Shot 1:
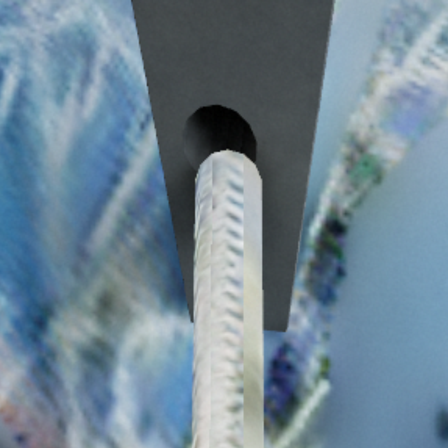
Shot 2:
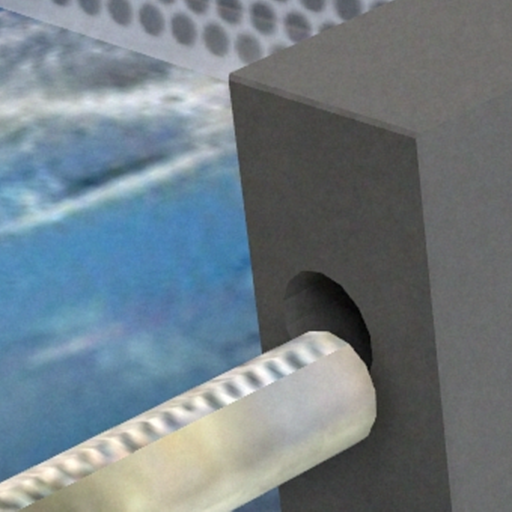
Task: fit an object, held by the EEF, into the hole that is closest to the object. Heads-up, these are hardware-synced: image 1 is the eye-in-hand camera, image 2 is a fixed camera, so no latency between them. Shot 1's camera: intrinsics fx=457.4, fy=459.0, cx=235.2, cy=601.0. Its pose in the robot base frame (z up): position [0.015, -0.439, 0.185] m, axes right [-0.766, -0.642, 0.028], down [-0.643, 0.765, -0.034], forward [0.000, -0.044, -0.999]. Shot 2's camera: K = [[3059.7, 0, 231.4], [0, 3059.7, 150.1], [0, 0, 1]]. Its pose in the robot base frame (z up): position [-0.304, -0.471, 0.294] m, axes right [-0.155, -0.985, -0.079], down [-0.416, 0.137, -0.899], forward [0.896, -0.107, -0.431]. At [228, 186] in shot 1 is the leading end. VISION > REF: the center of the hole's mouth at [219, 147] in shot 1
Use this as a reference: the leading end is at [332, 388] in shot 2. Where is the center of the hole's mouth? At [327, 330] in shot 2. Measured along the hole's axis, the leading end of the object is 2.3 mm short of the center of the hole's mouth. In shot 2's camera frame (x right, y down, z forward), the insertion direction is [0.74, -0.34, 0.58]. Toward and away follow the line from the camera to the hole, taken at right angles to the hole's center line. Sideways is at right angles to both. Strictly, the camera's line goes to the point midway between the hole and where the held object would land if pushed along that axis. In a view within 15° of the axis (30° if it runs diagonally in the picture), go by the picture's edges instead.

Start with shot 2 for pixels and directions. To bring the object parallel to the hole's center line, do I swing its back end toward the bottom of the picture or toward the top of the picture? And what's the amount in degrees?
1° down
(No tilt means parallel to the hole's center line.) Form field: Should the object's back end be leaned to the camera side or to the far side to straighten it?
The back end should be leaned 9° to the far side.
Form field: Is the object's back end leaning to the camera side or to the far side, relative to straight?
The back end leans 9° to the camera side.
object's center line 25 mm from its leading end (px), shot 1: [228, 268]
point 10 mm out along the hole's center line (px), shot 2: [278, 356]
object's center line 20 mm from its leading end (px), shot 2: [243, 433]
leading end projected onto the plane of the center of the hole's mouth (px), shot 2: [343, 382]
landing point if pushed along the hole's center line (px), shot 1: [229, 178]
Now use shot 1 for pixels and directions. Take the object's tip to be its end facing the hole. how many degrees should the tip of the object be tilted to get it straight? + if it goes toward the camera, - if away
+7°
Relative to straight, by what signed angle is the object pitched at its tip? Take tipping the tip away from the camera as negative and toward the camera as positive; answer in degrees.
-7°
